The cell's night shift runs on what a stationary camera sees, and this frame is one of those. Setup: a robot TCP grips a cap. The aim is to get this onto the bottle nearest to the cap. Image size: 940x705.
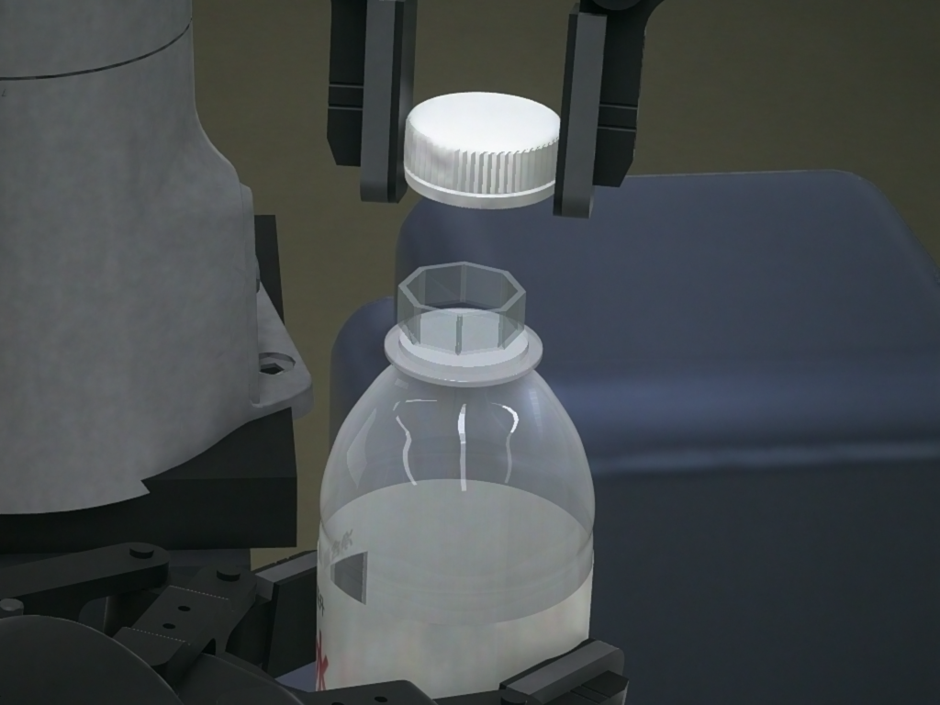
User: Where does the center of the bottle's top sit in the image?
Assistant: [461, 288]
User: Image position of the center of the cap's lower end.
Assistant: [482, 178]
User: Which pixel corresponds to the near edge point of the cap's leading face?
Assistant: [481, 209]
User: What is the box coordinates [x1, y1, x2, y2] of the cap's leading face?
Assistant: [404, 149, 560, 210]
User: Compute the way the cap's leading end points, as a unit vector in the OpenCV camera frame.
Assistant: [-0.05, 0.89, 0.45]
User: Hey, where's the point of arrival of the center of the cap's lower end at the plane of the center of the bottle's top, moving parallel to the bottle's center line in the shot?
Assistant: [477, 296]
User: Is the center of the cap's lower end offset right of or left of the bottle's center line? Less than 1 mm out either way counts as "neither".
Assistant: right
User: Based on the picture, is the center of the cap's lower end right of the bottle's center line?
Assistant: yes
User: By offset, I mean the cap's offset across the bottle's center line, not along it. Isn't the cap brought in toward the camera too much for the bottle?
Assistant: Yes
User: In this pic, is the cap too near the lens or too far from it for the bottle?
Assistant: Too near
